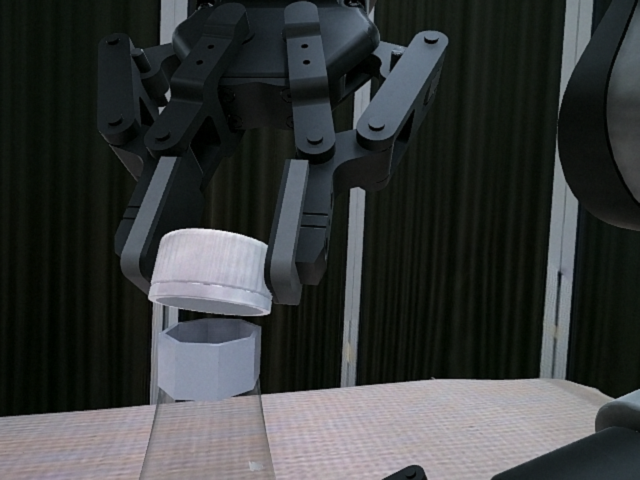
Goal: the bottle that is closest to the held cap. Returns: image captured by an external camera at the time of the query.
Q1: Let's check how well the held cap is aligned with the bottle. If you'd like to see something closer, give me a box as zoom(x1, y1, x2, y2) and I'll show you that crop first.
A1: zoom(70, 190, 300, 420)
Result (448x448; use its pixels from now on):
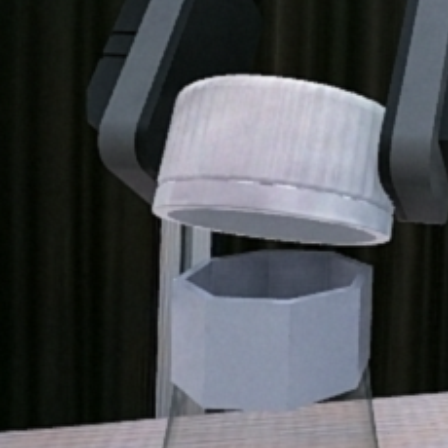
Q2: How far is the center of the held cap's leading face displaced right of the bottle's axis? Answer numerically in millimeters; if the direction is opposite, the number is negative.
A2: -1
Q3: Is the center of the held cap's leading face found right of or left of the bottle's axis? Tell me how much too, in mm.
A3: left, 1 mm
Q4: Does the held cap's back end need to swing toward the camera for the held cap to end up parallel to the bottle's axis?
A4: yes
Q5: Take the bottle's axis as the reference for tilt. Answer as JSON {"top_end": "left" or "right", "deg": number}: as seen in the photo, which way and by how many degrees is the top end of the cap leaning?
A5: {"top_end": "right", "deg": 7.9}
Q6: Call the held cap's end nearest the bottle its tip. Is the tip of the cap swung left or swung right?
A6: It's swung left.
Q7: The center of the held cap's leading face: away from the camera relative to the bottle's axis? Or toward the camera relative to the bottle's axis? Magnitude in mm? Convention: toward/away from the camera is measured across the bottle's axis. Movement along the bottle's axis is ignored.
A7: 0 mm
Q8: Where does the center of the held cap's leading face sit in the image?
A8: (275, 228)
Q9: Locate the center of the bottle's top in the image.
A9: (277, 272)
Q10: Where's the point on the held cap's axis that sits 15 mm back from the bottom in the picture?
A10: (293, 123)
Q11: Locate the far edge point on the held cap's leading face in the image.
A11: (270, 239)
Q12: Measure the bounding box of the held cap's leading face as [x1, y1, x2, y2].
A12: [151, 206, 390, 245]
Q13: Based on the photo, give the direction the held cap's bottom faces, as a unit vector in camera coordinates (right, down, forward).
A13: [-0.08, 0.95, -0.32]
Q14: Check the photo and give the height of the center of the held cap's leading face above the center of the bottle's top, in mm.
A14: 6 mm
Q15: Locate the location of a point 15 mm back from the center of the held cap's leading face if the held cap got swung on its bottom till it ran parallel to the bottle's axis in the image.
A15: (278, 118)
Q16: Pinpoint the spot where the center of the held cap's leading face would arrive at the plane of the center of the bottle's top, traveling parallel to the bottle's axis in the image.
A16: (273, 272)
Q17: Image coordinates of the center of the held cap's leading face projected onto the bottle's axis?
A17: (279, 228)
